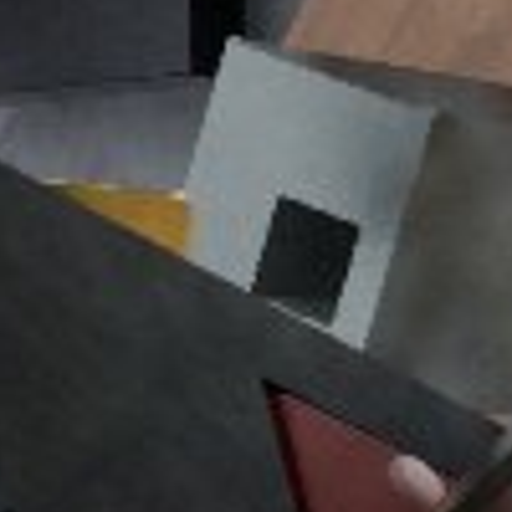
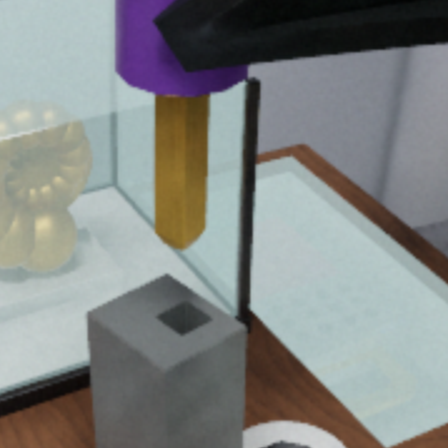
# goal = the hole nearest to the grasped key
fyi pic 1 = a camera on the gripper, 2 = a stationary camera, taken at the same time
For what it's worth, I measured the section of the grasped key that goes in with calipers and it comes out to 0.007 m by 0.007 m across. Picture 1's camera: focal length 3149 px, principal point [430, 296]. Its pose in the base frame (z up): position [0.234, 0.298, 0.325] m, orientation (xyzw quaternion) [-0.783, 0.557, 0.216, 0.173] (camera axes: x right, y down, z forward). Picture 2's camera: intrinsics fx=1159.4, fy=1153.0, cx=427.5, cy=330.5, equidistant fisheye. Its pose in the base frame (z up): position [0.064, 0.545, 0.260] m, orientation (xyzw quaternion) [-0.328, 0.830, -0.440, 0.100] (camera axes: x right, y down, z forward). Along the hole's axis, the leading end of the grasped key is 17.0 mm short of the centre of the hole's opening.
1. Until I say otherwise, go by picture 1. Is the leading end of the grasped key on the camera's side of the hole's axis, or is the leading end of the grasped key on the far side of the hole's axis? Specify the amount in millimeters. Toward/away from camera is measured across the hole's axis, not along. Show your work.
Picture 1: leading end at [168, 241], hole at [305, 260]
Picture 2: leading end at [180, 243], hole at [184, 318]
Let g be the gap along the axis, d the offset away from picture 1's camera, and s the offset downward in picture 1
s ≈ -0.7 mm
In picture 1 it looks 9.8 mm out along the axis: 0.57 g + 0.82 d = 9.8
In picture 2 it looks 13.7 mm out along the axis: 0.8 g - 0.49 d - 0.34 s = 13.7
Solving: g = 16.9 mm, d = 0.2 mm
Answer: Far side, 0.2 mm
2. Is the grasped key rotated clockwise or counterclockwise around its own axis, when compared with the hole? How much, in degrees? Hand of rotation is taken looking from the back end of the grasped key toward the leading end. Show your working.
Across its leading end, its midline runs from [165, 281] to [172, 201]
Matched to the hole, that would run from [157, 279] to [179, 203]
So it's rolled about 13° counterclockwise
Answer: Counterclockwise, 13 degrees
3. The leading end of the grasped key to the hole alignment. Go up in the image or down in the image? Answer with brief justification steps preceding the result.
Leading end at [168, 241], hole at [305, 260]
Gap along the axis ≈ 17.0 mm
Pushed straight in, it lands at [302, 251]
Its miss has a component of 9.0 px up in the image
Scale that way ≈ 13.14 px/mm
Offset = 9.0 / 13.14 = 0.7 mm
Answer: Down
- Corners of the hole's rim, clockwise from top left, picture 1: [278, 193], [362, 226], [331, 328], [249, 294]
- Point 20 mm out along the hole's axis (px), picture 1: [145, 249]
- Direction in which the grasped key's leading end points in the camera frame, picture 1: [0.53, 0.03, 0.85]
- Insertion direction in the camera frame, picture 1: [0.53, 0.03, 0.85]
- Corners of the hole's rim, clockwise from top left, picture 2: [154, 316], [186, 300], [213, 319], [181, 336]
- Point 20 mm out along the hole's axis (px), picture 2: [184, 229]
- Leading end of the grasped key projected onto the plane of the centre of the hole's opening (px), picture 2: [180, 317]
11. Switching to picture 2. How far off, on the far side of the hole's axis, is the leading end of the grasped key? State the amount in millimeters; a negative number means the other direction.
0.2
